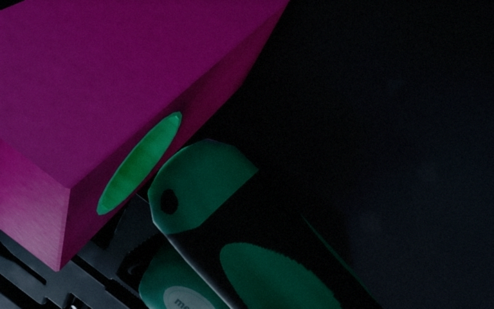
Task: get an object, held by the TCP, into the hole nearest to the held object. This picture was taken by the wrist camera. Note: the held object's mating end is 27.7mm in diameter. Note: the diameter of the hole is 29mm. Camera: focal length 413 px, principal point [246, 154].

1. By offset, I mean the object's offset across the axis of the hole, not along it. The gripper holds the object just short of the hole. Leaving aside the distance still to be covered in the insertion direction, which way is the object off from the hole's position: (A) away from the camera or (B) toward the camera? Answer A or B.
B
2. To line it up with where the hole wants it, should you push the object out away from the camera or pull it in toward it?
Push out
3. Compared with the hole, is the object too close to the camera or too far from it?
Too close
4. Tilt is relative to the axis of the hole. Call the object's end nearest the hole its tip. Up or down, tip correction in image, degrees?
Down 10°
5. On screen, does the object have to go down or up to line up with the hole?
Down
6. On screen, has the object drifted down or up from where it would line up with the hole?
Up
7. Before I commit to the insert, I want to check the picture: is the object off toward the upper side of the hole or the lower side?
It's off toward the upper side in the picture.
